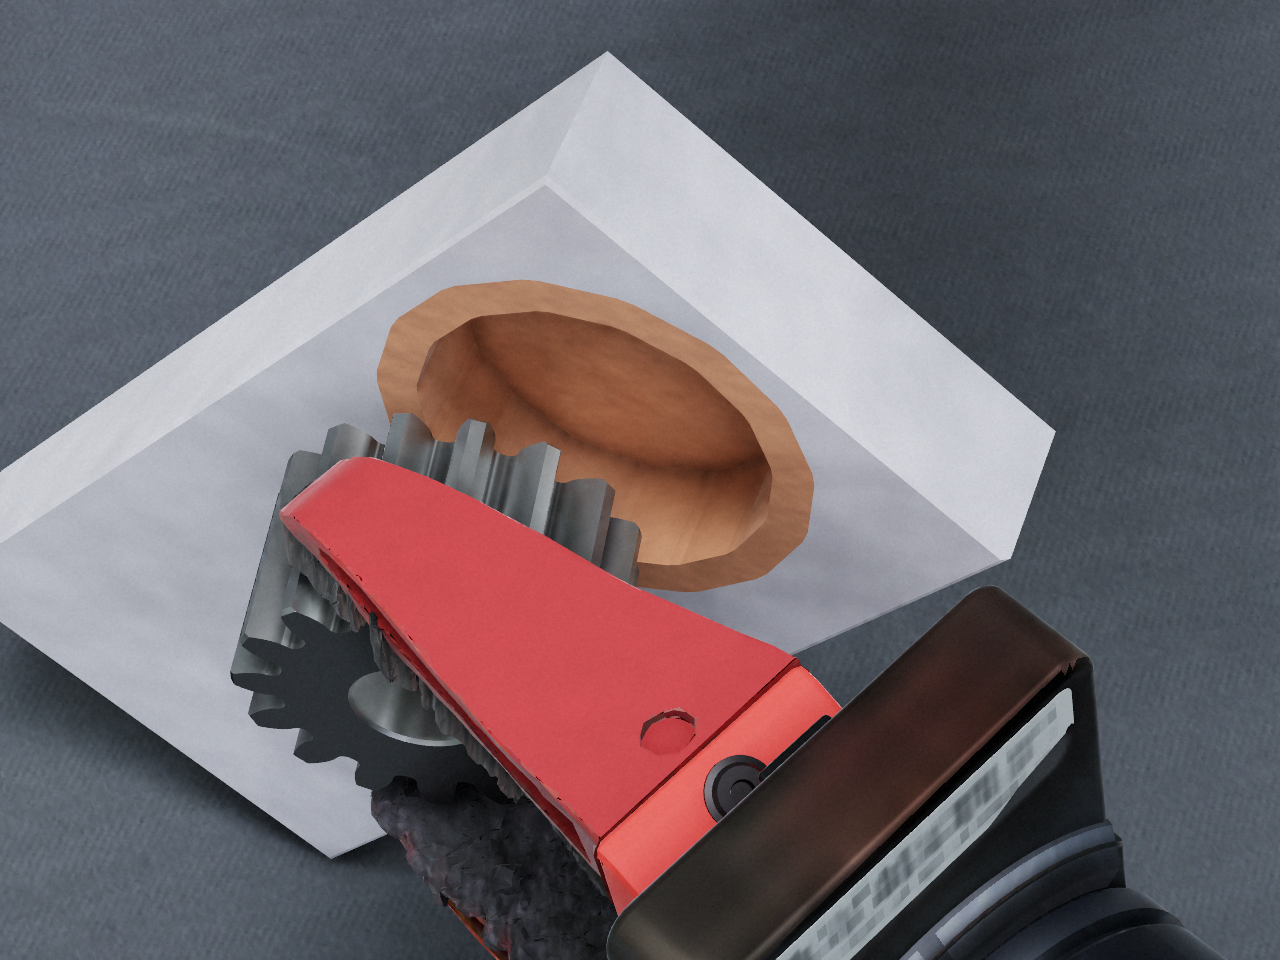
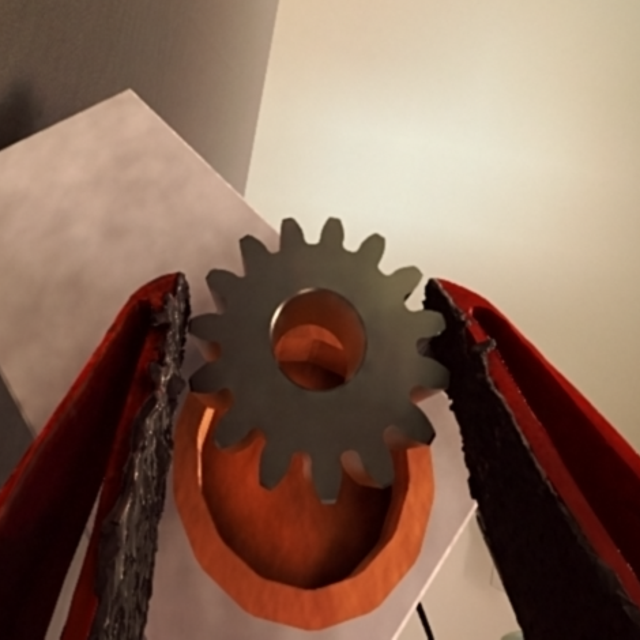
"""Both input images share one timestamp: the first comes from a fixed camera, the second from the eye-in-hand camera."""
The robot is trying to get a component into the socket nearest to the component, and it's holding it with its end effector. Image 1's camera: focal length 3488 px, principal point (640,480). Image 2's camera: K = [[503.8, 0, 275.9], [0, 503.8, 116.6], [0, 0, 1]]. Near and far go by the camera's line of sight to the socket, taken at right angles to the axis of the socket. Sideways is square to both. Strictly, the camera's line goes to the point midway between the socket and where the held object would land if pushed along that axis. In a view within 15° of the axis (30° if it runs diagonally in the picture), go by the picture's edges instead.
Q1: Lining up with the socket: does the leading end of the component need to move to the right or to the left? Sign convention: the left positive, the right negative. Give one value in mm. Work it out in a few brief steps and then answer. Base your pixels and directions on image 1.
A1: Leading end at (461,522), socket at (593,442)
Gap along the axis ≈ 14.8 mm
Pushed straight in, it lands at (506,427)
Its miss has a component of 85.0 px to the left
Scale that way ≈ 8.57 px/mm
Offset = 85.0 / 8.57 = 9.9 mm
Answer: -9.9

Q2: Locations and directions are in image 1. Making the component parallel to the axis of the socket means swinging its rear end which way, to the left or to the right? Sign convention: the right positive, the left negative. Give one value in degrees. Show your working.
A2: Leading end at (461,522)
20 mm back along its center line: (427,668)
If it were straight, that would be at (396,657)
The difference has a component of 32.2 px to the right
At about 8.97 px/mm, that's 32.2 / 8.97 = 3.6 mm
Its rear end leans asin(3.6 / 20) = 10° that way, so its leading end points to the left
Answer: -10

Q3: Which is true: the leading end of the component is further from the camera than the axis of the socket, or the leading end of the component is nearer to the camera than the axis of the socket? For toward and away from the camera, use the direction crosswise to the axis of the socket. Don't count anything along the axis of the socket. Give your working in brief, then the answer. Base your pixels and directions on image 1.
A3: Image 1: leading end at (461,522), socket at (593,442)
Image 2: leading end at (309,364), socket at (303,444)
Let g be the gap along the axis, d the offset away from image 1's camera, and s the offset to the right in image 1
s ≈ -9.9 mm
In image 1 it looks 14.6 mm out along the axis: 0.81 g + 0.58 d + 0.01 s = 14.6
In image 2 it looks -5.6 mm across the axis (right is positive): -0.99 d + 0.11 s = -5.6
Solving: g = 14.9 mm, d = 4.6 mm
Answer: Further
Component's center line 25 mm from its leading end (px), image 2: (318,337)
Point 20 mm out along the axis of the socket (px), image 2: (316,418)
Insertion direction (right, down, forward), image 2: [-0.07, 0.70, 0.71]
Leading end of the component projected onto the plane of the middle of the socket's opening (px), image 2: (301,387)
